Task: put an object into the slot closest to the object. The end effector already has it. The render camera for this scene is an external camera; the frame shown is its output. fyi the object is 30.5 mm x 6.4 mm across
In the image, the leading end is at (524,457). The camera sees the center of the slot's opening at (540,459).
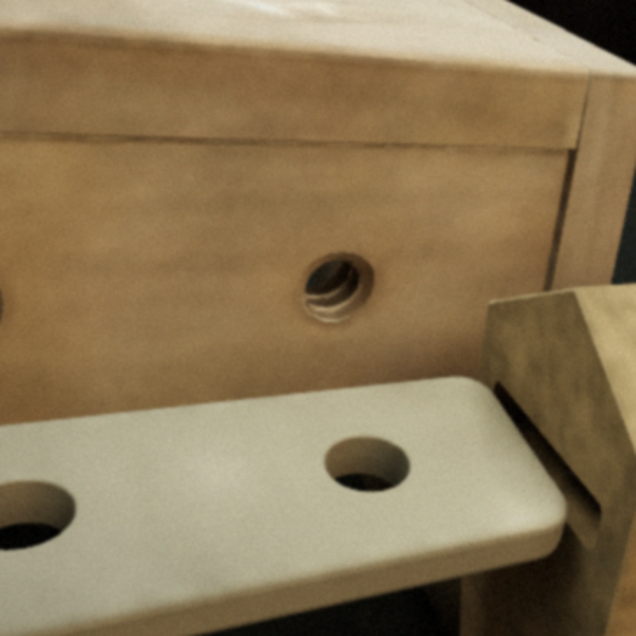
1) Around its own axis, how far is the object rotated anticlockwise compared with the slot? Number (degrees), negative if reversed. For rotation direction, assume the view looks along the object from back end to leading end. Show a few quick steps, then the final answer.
Across its leading end, its midline runs from (519,476) to (530,438)
Matched to the slot, that would run from (521,477) to (529,437)
So it's rolled about 6° clockwise
Answer: -6
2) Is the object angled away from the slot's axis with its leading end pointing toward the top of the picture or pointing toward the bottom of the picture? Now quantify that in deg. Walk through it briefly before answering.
Leading end at (524,457)
50 mm back along its center line: (101,526)
If it were straight, that would be at (100,523)
The difference has a component of 3.0 px toward the bottom of the picture
At about 9.7 px/mm, that's 3.0 / 9.7 = 0.3 mm
Its back end leans asin(0.3 / 50) = 0° that way
Answer: 0°
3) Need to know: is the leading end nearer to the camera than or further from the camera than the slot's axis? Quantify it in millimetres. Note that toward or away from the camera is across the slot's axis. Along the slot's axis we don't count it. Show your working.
Leading end at (524,457), slot at (540,459)
Gap along the axis ≈ 1.4 mm
Pushed straight in, it lands at (534,456)
Its miss has a component of 5.3 px further from the camera
Scale that way ≈ 3.45 px/mm
Offset = 5.3 / 3.45 = 1.5 mm
Answer: 1.5 mm further
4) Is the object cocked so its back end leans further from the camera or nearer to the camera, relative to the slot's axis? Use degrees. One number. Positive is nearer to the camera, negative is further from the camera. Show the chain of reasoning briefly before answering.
Leading end at (524,457)
50 mm back along its center line: (101,526)
If it were straight, that would be at (100,523)
The difference has a component of 0.6 px nearer to the camera
At about 0.94 px/mm, that's 0.6 / 0.94 = 0.6 mm
Its back end leans asin(0.6 / 50) = 1° that way, so its leading end points further from the camera
Answer: +1
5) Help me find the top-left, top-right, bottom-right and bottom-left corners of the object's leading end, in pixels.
(488,376), (578,509), (566,548), (479,413)
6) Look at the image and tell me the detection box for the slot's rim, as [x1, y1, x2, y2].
[488, 377, 603, 556]
